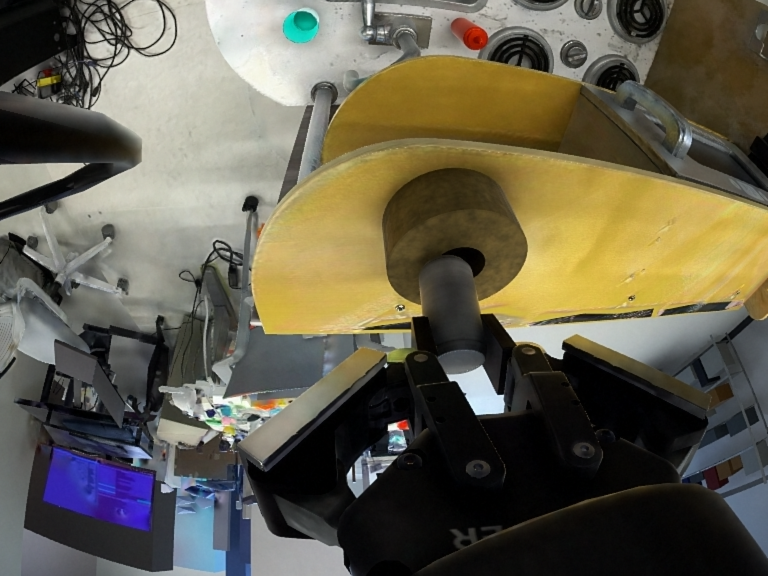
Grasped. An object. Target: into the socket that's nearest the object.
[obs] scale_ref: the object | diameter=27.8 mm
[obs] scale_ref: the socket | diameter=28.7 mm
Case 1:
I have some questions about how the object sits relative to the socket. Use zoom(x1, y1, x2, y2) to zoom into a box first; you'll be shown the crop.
zoom(330, 210, 540, 420)
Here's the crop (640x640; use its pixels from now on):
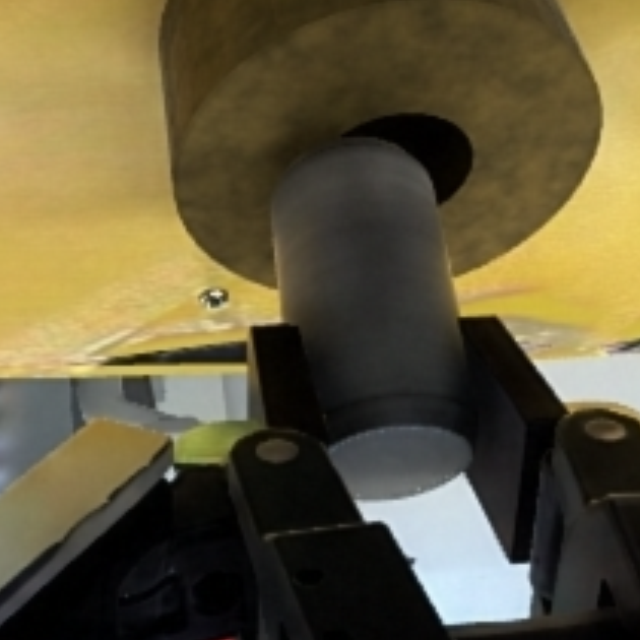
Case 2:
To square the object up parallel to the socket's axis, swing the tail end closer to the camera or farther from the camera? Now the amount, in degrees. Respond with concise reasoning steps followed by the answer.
If it were straight, the object would be seen about 51° from end-on
It's seen about 49° from end-on
Its tail end leans 51 - 49 = 2° closer to the camera, so its leading end points farther from the camera
Answer: 2° farther
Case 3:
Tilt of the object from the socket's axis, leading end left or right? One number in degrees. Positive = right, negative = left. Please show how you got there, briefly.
Leading end at x=349, y=184
50 mm back along its center line: x=388, y=442
If it were straight, that would be at x=406, y=444
The difference has a component of 17.2 px left
At about 6.87 px/mm, that's 17.2 / 6.87 = 2.5 mm
Its tail end leans asin(2.5 / 50) = 3° that way, so its leading end points right
Answer: 3
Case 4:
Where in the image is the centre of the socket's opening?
x=393, y=171
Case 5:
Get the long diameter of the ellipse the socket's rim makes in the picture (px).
164
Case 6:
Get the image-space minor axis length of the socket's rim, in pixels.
106
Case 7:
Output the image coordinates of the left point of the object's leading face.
x=278, y=199
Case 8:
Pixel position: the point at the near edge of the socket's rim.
x=381, y=117
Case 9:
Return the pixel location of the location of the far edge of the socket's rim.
x=404, y=220
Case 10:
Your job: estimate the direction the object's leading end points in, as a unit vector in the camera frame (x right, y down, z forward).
[-0.02, -0.77, 0.64]
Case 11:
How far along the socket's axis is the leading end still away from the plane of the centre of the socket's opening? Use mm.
2.2 mm
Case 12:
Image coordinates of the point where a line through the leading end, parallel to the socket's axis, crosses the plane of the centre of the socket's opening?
x=346, y=175
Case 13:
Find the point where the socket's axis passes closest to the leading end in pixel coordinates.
x=396, y=181
